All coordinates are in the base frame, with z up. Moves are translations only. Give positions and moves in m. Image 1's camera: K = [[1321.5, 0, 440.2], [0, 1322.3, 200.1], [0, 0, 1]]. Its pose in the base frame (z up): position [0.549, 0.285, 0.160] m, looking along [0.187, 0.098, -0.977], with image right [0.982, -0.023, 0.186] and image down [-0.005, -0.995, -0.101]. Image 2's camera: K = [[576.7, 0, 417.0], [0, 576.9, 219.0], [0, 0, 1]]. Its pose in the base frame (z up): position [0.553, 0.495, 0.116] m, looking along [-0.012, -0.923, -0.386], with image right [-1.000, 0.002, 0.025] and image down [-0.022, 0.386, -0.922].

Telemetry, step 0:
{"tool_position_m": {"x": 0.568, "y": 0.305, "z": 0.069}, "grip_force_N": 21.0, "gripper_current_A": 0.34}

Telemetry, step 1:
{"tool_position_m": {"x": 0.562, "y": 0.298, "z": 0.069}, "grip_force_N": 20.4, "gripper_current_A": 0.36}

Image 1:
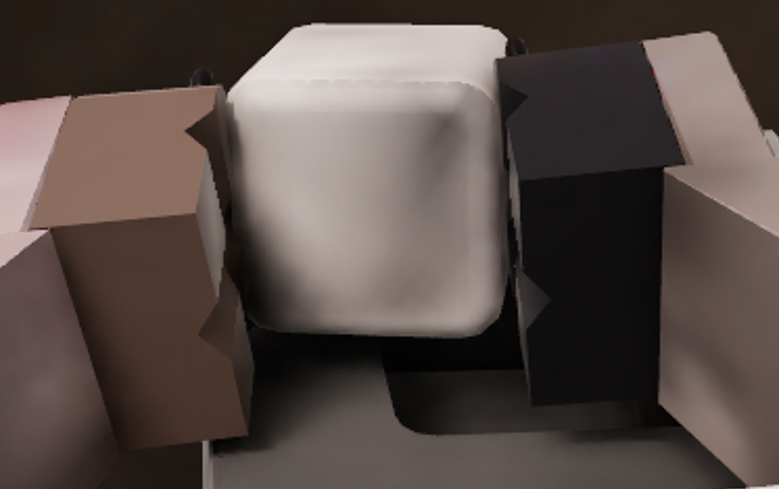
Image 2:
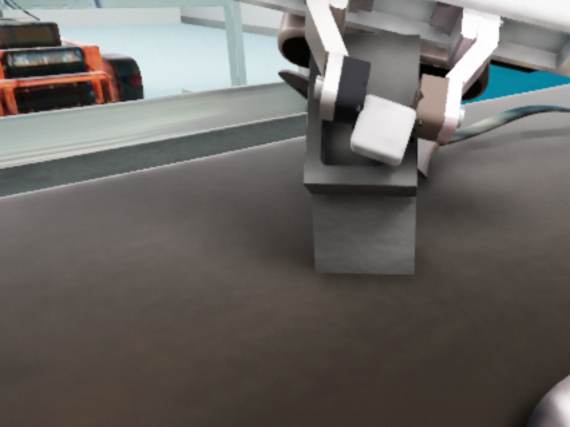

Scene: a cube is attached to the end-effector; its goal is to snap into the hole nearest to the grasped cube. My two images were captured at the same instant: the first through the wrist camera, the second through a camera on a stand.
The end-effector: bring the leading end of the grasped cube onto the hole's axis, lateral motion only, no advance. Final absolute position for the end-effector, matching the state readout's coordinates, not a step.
{"x": 0.573, "y": 0.297, "z": 0.070}
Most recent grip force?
20.4 N
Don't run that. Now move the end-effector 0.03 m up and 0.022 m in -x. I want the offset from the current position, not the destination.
{"x": -0.022, "y": 0.000, "z": 0.030}
